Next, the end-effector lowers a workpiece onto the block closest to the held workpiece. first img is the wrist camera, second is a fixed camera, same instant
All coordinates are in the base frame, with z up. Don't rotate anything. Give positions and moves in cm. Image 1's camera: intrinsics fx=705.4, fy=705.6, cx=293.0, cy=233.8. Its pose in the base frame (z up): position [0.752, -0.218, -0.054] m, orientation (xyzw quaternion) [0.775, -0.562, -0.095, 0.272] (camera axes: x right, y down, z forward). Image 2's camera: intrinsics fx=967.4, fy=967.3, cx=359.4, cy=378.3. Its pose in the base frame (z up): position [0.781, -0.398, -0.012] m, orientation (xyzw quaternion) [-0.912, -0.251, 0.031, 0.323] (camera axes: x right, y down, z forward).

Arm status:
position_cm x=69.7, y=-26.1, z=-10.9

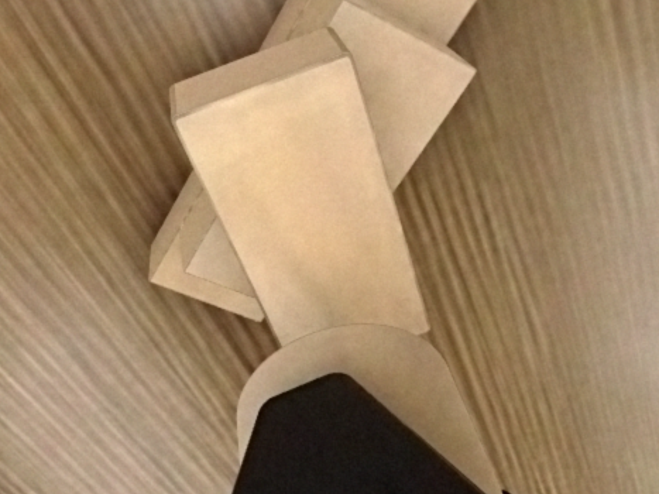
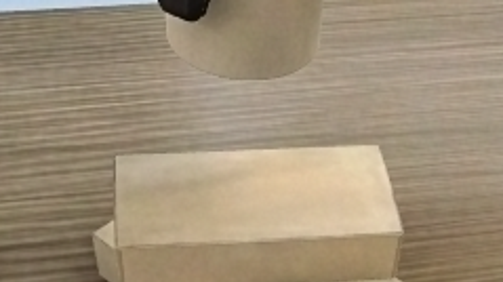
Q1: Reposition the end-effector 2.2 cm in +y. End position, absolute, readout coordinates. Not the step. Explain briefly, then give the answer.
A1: Now at x=69.7, y=-26.1, z=-10.9
Move by x=0.0, y=2.2, z=0.0
x: 69.7 + 0.0 = 69.7
y: -26.1 + 2.2 = -23.9
z: -10.9 + 0.0 = -10.9
So: x=69.7, y=-23.9, z=-10.9
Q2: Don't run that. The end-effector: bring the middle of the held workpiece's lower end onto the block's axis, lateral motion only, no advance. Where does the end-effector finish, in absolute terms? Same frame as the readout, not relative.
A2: x=70.2, y=-26.2, z=-10.9
